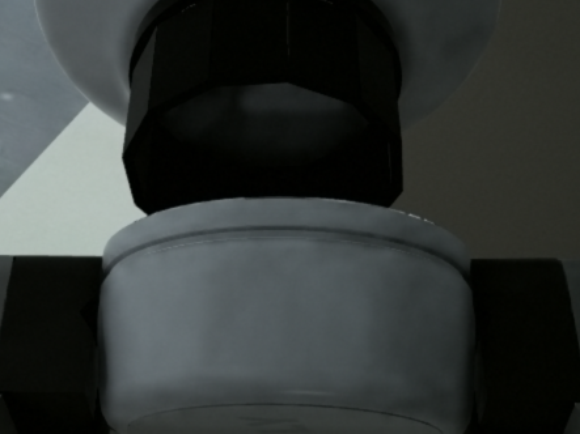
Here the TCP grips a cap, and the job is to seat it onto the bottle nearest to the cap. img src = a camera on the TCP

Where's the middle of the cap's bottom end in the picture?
(285, 260)

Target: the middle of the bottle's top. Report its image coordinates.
(263, 174)

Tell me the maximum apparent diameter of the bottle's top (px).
277 px

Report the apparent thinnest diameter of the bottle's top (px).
182 px

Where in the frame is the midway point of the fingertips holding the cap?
(284, 273)

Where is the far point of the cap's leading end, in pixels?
(283, 310)

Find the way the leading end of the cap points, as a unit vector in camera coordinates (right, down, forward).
[0.03, -0.88, 0.47]

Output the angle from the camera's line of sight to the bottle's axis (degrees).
49°

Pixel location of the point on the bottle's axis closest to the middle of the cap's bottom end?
(262, 274)

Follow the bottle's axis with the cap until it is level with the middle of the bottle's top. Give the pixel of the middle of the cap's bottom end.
(284, 159)

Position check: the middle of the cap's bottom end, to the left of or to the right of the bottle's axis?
Right

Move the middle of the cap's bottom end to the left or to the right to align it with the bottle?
Left

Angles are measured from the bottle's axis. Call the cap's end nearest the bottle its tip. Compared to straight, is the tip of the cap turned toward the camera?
Yes

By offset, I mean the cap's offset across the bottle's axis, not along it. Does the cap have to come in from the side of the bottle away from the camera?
No

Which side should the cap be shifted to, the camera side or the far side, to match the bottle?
The far side, 3 mm.

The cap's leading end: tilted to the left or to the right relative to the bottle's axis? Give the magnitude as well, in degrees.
0°

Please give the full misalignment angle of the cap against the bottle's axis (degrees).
19°
